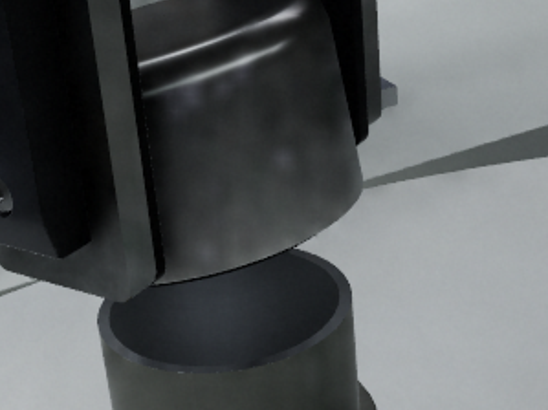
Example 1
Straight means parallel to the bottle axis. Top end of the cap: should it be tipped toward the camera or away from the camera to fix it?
toward
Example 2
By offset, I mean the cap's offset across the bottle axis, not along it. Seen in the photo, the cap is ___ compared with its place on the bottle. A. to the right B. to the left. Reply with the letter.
B
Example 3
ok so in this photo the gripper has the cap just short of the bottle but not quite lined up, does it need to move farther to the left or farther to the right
farther to the right
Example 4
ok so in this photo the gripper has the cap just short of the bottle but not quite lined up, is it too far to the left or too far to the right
too far to the left
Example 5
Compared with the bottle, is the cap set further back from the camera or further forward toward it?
Further back
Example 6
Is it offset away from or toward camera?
Away
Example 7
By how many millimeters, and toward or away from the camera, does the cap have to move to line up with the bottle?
3 mm toward the camera.
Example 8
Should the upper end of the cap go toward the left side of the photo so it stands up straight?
No
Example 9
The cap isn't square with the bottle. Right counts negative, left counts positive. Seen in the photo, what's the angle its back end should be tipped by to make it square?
-7°
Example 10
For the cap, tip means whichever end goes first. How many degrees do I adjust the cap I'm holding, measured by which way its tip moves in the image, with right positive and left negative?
-7°
